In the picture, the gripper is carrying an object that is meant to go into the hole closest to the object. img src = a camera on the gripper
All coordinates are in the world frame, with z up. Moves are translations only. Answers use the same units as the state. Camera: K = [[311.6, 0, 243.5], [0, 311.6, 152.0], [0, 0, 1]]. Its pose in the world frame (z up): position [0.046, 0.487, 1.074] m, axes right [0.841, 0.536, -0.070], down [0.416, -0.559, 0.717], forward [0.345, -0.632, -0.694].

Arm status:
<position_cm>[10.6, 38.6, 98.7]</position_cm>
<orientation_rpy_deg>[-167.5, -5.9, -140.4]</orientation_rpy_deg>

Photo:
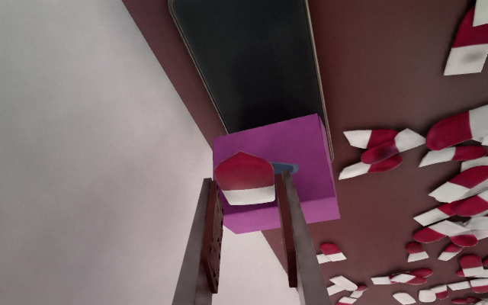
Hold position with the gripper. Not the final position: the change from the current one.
[0.0, 0.0, 0.0]
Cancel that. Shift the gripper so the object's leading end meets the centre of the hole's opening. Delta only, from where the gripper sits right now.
[0.6, 0.6, -1.9]
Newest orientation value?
[-167.5, -5.9, -140.4]
